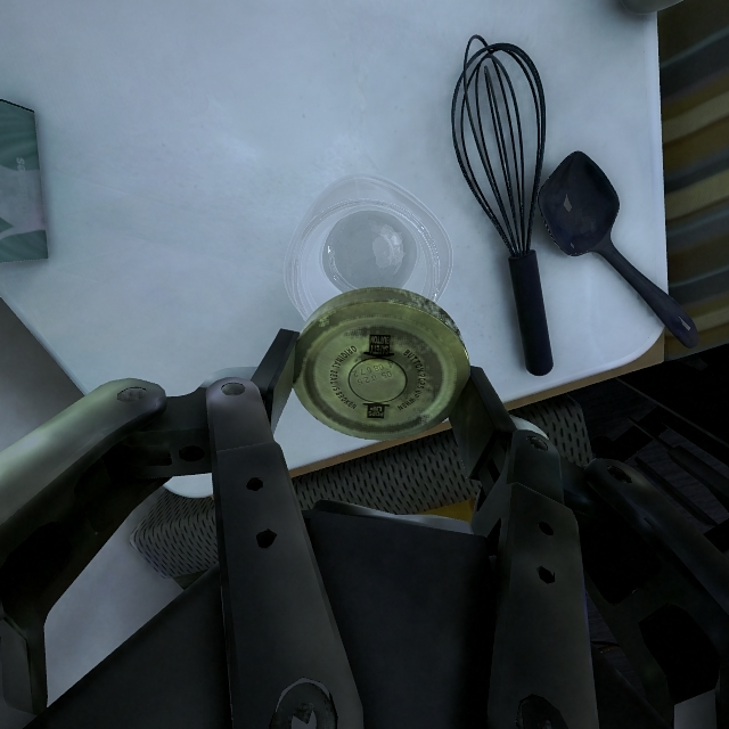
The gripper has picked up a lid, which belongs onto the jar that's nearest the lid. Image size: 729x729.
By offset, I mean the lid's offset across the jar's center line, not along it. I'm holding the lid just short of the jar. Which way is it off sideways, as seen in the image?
Right.
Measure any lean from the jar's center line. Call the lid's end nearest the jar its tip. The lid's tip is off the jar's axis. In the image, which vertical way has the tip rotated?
Up
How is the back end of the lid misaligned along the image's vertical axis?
Tilted down
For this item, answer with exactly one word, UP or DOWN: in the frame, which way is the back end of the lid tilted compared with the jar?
DOWN
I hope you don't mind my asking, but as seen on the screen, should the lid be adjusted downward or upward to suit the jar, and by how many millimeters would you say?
Upward, 29.5 mm
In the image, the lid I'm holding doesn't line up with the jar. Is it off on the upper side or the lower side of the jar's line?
lower
